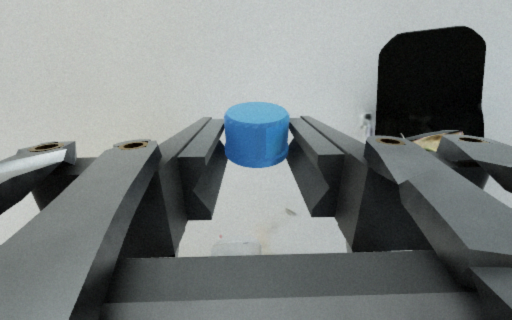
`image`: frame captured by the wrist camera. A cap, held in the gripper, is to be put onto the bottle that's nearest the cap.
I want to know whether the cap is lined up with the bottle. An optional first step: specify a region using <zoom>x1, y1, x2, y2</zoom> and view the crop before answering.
<zoom>130, 60, 390, 320</zoom>
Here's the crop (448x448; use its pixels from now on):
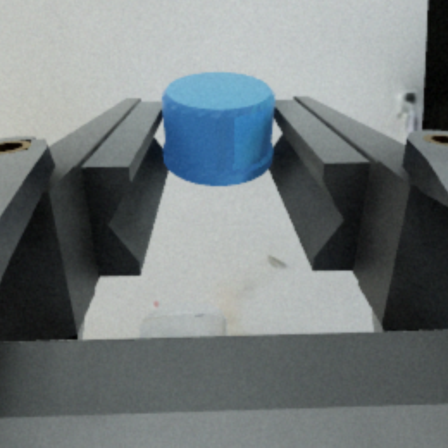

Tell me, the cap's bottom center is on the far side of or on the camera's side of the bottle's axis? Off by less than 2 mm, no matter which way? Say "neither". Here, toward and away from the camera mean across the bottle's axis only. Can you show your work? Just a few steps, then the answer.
Bottom at (218, 154), bottle at (183, 322)
Gap along the axis ≈ 49.5 mm
Pushed straight on, it lands at (224, 309)
Its miss has a component of 10.2 px away from the camera
Scale that way ≈ 1.66 px/mm
Offset = 10.2 / 1.66 = 6.1 mm
Final answer: far side

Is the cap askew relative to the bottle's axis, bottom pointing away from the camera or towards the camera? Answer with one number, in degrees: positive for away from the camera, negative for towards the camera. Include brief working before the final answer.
If it were straight, the cap would be seen about 86° from end-on
It's seen about 59° from end-on
Its upper end leans 86 - 59 = 27° towards the camera, so its bottom points away from the camera
Final answer: 27

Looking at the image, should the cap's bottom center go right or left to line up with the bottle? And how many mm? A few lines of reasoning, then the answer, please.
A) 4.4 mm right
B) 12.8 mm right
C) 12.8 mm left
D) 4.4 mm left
Bottom at (218, 154), bottle at (183, 322)
Gap along the axis ≈ 49.5 mm
Pushed straight on, it lands at (224, 309)
Its miss has a component of 41.4 px right
Scale that way ≈ 3.24 px/mm
Offset = 41.4 / 3.24 = 12.8 mm
Final answer: C
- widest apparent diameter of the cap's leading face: 109 px
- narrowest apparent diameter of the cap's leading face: 56 px
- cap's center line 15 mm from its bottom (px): (218, 108)
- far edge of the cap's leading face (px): (214, 130)
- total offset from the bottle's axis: 14.2 mm
